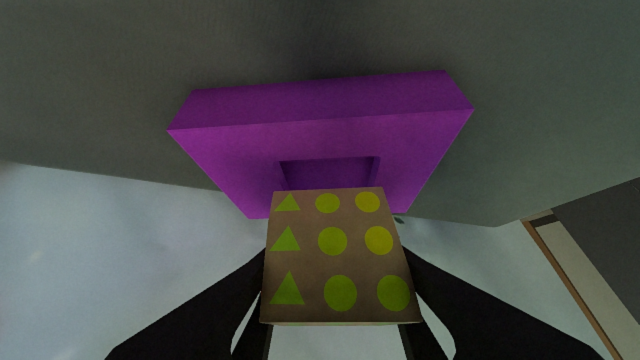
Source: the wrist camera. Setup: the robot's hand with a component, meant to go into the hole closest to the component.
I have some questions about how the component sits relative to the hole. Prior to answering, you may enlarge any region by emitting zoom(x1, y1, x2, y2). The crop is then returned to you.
zoom(120, 50, 430, 360)
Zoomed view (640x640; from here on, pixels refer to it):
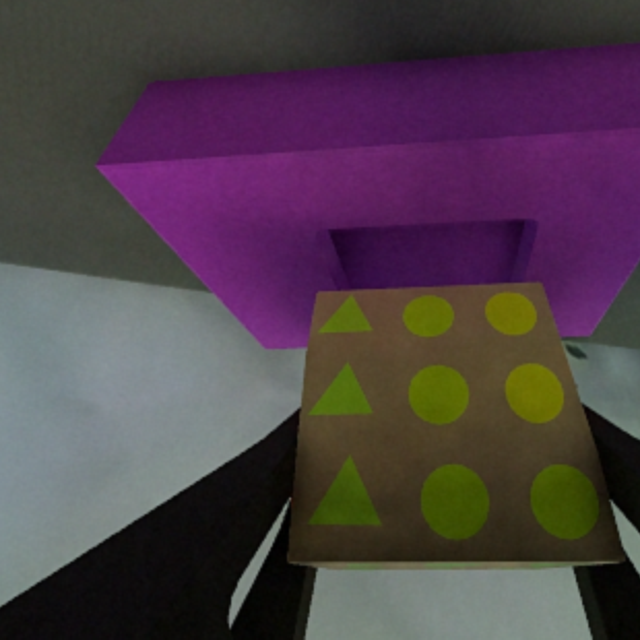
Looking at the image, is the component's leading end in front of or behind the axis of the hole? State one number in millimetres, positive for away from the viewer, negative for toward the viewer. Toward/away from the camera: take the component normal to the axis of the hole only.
-0.1
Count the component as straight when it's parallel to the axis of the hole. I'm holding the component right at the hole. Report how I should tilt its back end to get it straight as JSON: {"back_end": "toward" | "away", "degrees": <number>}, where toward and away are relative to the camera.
{"back_end": "away", "degrees": 3}
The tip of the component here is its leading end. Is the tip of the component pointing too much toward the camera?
No
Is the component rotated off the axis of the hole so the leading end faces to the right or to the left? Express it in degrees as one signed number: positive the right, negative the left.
0
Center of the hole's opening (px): (429, 285)
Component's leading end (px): (432, 339)
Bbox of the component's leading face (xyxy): [316, 280, 544, 379]
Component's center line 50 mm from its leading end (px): (439, 535)
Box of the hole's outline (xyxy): [311, 216, 541, 330]
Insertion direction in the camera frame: [-0.01, -0.82, 0.57]
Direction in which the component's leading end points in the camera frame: [0.00, -0.79, 0.61]
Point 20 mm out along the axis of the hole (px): (431, 340)
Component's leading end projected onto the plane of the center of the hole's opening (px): (429, 285)
